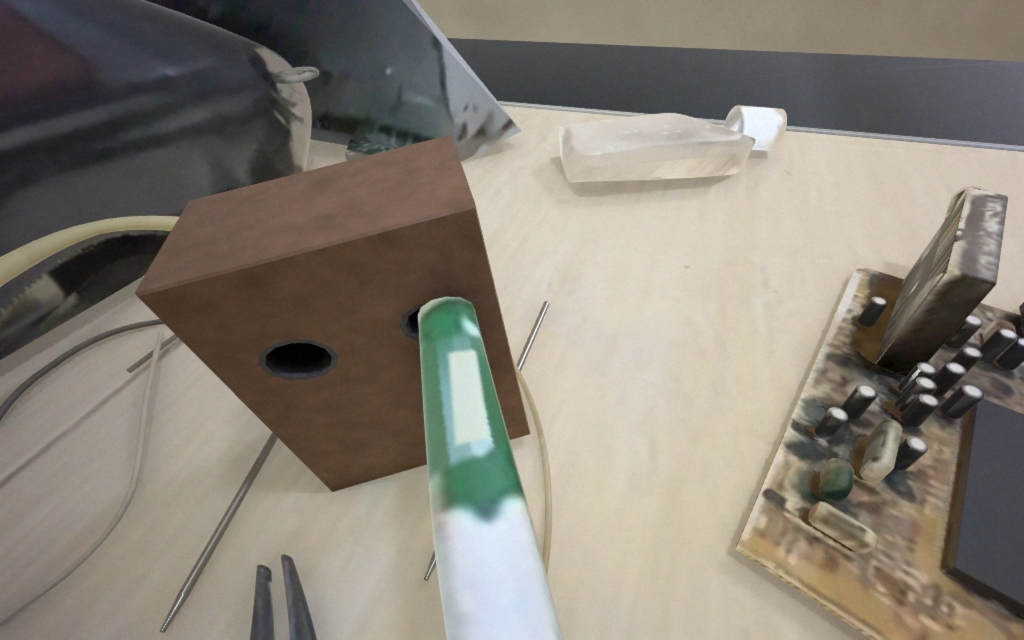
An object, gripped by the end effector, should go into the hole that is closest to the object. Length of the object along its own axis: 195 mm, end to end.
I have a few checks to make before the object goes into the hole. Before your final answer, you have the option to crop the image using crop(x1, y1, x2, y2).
crop(280, 180, 620, 520)
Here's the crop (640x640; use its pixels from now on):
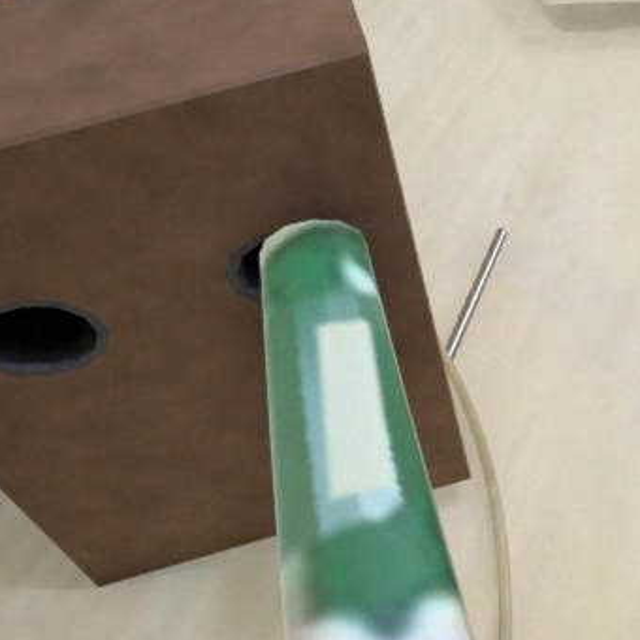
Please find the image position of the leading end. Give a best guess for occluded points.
(313, 248)
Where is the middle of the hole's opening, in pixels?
(295, 268)
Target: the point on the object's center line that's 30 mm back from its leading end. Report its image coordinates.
(362, 519)
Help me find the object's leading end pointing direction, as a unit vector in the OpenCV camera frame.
[-0.22, -0.75, 0.62]
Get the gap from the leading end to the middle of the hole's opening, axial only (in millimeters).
6.7 mm
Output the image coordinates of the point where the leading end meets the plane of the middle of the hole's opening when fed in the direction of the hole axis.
(305, 208)
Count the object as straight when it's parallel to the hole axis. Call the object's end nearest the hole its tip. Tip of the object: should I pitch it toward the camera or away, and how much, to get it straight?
Away, 7°
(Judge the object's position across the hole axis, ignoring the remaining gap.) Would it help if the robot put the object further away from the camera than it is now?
Yes
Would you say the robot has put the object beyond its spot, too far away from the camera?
No
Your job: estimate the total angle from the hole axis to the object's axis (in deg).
7°
